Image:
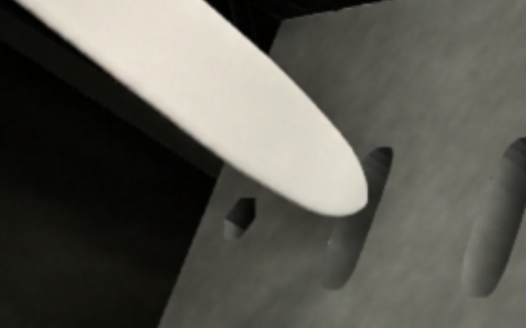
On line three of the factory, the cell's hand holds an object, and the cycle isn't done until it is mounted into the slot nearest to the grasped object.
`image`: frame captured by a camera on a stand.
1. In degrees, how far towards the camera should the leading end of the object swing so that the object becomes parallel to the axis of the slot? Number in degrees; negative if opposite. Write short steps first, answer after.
If it were straight, the object would be seen about 55° from end-on
It's seen about 64° from end-on
Its back end leans 64 - 55 = 9° away from the camera, so its leading end points towards the camera
Answer: -9

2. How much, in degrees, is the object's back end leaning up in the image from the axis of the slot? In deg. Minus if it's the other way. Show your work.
Leading end at [362, 204]
30 mm back along its center line: [178, 56]
If it were straight, that would be at [177, 83]
The difference has a component of 23.5 px up in the image
At about 8.78 px/mm, that's 23.5 / 8.78 = 2.7 mm
Its back end leans asin(2.7 / 30) = 5° that way, so its leading end points down in the image
Answer: 5

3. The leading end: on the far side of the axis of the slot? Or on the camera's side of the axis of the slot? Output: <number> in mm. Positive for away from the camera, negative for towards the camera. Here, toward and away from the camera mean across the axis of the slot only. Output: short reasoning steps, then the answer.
Leading end at [362, 204], slot at [355, 217]
Gap along the axis ≈ 2.7 mm
Pushed straight in, it lands at [377, 213]
Its miss has a component of 16.9 px towards the camera
Scale that way ≈ 4.74 px/mm
Offset = 16.9 / 4.74 = 3.6 mm
Answer: -3.6

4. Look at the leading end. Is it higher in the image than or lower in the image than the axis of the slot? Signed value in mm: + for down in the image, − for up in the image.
-1.8

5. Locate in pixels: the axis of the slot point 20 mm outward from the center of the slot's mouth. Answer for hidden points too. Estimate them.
[238, 141]

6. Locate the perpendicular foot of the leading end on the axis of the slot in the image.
[340, 207]
